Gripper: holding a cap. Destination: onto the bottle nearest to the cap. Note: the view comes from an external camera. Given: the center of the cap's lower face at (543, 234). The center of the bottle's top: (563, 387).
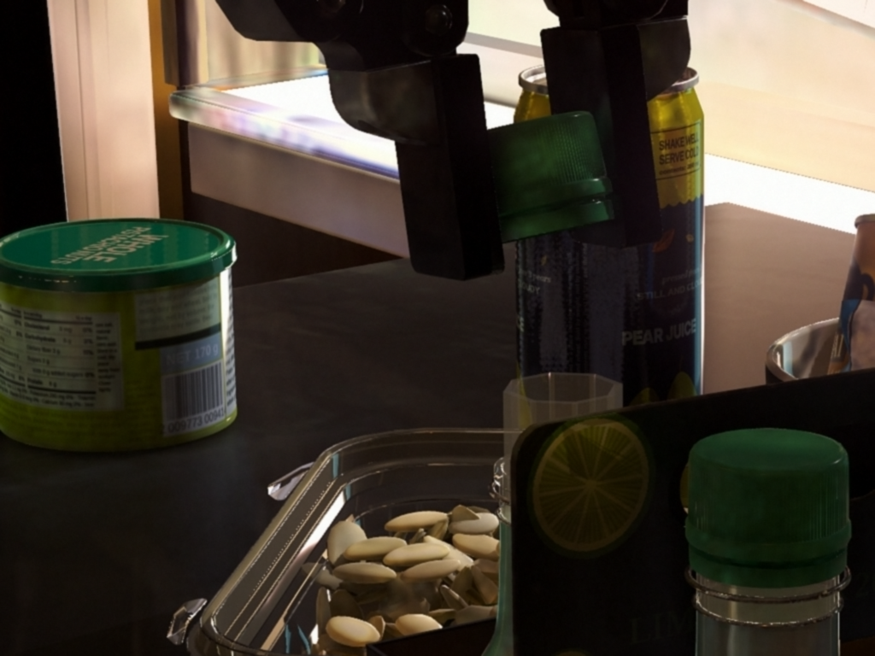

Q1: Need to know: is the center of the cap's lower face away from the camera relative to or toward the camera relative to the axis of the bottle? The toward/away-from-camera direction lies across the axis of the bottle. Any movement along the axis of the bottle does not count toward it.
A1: away
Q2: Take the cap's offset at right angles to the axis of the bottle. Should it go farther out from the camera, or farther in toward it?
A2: Farther in toward the camera, 2.4 mm.
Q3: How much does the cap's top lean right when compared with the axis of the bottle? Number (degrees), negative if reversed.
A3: -11
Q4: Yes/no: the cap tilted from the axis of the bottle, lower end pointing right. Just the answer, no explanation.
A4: yes
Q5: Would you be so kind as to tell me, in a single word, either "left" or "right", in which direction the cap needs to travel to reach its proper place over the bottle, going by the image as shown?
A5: right
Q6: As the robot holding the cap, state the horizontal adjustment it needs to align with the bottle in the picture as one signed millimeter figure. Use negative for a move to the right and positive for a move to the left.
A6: -3.0 mm
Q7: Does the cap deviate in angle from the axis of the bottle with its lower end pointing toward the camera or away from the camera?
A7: toward
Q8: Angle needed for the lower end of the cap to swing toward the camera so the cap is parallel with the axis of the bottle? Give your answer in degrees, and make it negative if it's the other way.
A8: -14
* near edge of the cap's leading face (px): (539, 234)
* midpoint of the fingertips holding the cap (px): (538, 259)
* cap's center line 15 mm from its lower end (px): (525, 148)
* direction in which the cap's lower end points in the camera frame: [0.21, 0.98, 0.01]
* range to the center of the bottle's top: 54.8 cm
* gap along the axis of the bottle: 26.5 mm
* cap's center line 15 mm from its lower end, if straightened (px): (542, 148)
